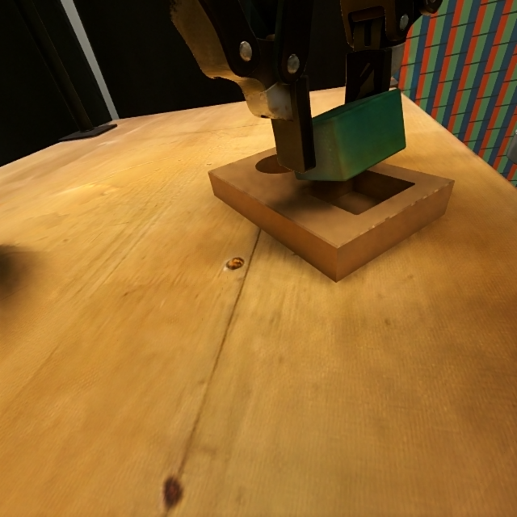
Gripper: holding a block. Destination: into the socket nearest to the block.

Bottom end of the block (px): (347, 165)
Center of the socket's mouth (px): (355, 187)
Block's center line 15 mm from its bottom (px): (341, 134)
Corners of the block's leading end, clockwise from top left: (295, 180), (349, 153), (407, 148), (345, 182)
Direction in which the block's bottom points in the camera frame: [0.34, 0.83, 0.45]
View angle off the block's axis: 76°
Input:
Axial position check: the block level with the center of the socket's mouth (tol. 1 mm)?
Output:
No
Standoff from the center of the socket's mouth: 11 mm
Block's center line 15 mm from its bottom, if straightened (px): (349, 134)
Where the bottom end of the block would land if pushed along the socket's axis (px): (346, 186)
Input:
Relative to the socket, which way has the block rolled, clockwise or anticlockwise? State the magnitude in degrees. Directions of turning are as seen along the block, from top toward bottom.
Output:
1° clockwise
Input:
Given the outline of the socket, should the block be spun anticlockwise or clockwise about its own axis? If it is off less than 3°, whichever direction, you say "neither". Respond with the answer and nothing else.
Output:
neither
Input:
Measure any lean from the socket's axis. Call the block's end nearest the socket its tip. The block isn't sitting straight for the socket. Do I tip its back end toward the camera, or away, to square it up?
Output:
Toward
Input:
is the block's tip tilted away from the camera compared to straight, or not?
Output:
no
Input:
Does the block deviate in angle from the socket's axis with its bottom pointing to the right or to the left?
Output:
Right
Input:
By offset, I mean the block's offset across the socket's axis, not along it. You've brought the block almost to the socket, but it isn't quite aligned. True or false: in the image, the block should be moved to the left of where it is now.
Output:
False
